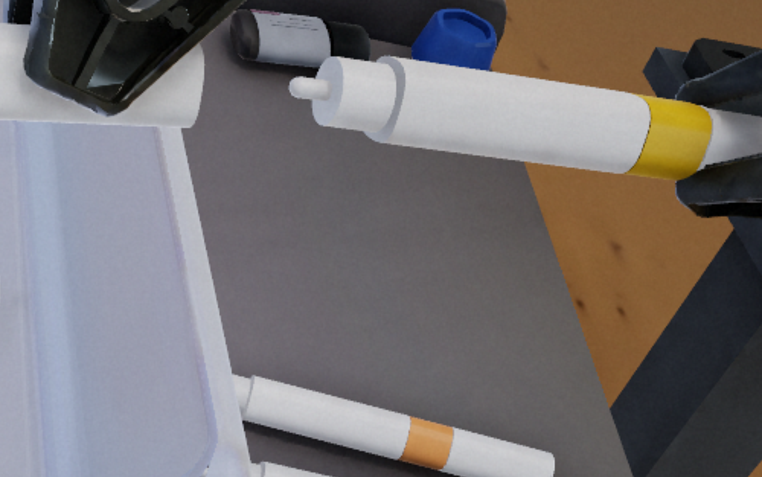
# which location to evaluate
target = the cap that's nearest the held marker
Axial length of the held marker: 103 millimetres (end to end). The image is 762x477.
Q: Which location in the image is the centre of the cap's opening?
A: (186, 81)
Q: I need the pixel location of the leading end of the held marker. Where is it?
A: (290, 85)
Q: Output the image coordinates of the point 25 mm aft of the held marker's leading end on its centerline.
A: (435, 106)
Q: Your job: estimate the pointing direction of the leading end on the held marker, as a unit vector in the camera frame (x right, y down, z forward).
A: [-0.95, -0.05, -0.32]
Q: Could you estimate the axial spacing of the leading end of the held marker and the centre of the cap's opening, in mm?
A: 16.5
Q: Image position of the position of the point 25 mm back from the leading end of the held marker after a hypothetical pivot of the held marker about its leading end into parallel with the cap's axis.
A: (435, 93)
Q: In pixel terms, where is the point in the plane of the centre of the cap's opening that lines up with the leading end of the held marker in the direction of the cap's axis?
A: (187, 80)
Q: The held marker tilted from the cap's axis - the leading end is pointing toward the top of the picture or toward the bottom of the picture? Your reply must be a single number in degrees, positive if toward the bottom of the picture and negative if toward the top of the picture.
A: -4
